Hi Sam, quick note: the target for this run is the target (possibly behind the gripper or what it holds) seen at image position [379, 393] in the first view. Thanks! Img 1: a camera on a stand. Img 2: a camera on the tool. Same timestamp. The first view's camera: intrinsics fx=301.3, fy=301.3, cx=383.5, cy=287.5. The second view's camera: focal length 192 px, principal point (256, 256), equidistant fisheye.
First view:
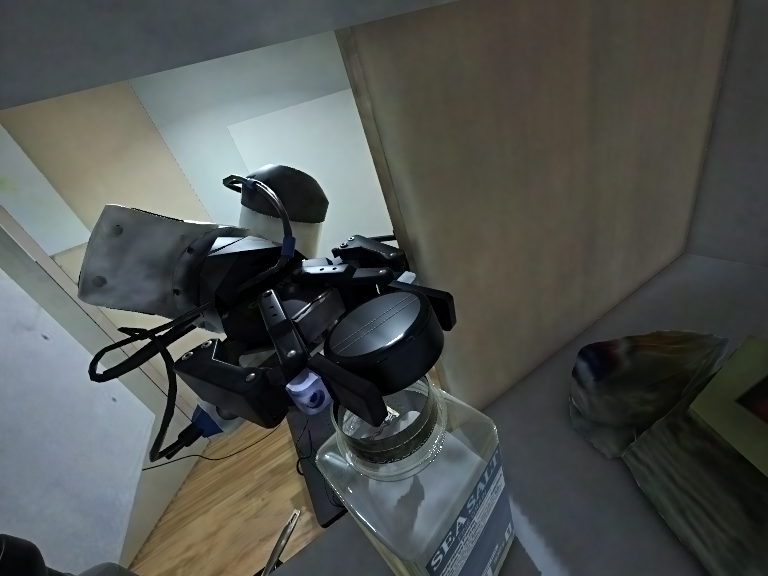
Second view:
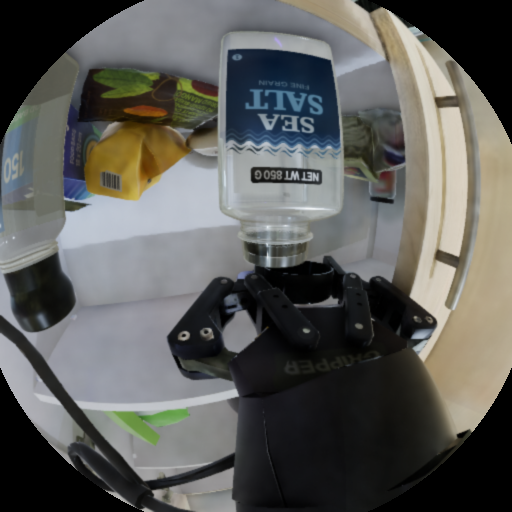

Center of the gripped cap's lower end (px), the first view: (392, 353)
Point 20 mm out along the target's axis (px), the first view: (366, 362)
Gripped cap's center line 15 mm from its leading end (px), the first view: (378, 330)
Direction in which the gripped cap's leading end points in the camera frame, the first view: [0.42, 0.82, 0.38]
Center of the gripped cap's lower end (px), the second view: (298, 266)
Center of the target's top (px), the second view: (275, 255)
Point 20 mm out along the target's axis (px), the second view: (274, 279)
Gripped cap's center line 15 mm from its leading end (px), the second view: (297, 285)
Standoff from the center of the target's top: 7 mm
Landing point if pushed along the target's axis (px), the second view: (299, 257)
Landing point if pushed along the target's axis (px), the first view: (395, 363)
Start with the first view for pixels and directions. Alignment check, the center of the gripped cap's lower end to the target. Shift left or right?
Left
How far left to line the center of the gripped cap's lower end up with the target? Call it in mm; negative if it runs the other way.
13
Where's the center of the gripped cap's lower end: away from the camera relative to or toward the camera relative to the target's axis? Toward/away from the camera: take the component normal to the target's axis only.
Away
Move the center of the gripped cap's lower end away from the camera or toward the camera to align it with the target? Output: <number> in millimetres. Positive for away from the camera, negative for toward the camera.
-13
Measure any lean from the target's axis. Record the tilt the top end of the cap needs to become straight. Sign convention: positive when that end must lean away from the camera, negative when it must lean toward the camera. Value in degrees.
-7°
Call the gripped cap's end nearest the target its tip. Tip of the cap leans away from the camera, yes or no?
No
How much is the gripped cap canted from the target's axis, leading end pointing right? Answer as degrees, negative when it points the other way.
7
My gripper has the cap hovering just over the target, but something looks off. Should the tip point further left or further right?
Further left.
